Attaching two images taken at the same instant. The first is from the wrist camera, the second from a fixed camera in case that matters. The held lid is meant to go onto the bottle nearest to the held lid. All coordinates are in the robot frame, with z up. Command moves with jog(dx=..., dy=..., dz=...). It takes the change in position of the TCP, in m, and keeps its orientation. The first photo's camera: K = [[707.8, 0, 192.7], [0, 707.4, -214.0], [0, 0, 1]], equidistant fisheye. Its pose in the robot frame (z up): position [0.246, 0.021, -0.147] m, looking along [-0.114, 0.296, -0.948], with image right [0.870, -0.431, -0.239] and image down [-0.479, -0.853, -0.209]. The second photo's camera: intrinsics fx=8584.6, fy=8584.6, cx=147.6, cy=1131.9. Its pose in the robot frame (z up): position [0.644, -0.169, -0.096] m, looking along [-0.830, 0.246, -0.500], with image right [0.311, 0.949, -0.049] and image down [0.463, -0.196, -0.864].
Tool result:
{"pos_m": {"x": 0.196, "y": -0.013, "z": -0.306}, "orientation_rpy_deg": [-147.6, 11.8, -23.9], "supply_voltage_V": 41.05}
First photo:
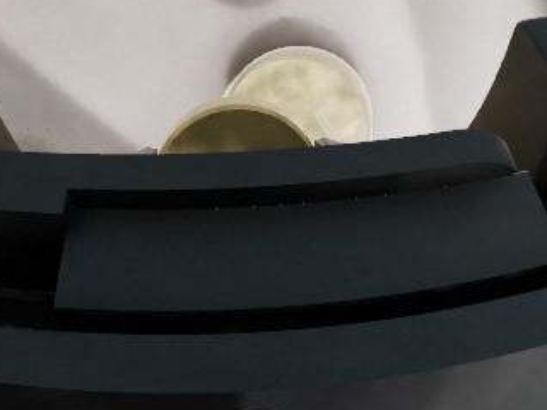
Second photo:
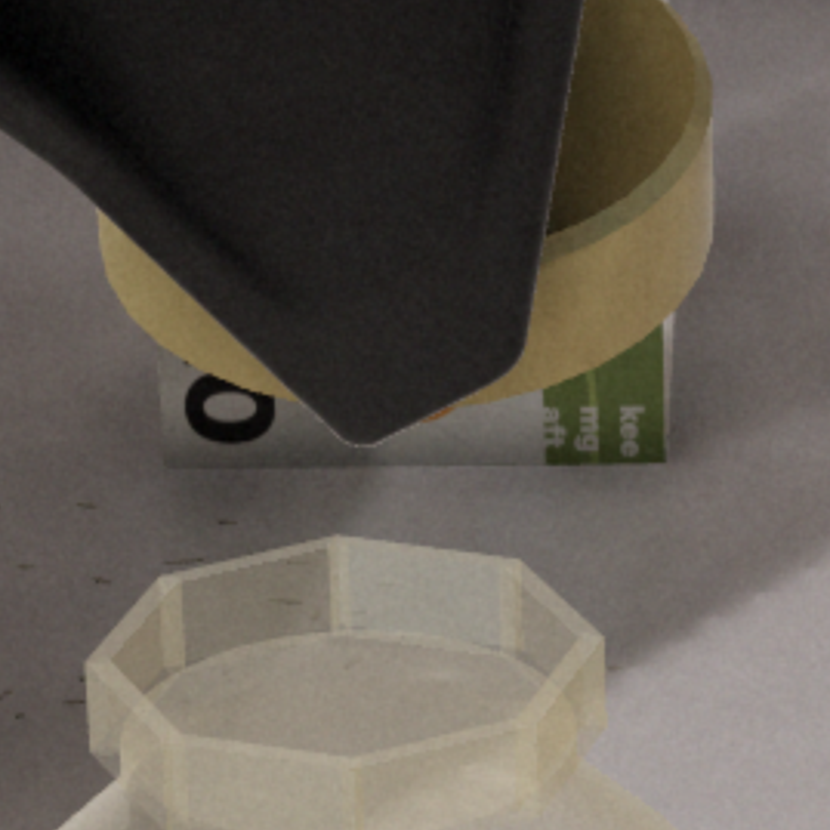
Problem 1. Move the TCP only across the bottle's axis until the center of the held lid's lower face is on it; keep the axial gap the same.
jog(dx=0.005, dy=-0.007, dz=0.000)
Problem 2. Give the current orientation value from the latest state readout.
[-147.6, 11.8, -23.9]
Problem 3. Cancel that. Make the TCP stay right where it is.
jog(dx=0.000, dy=0.000, dz=0.000)
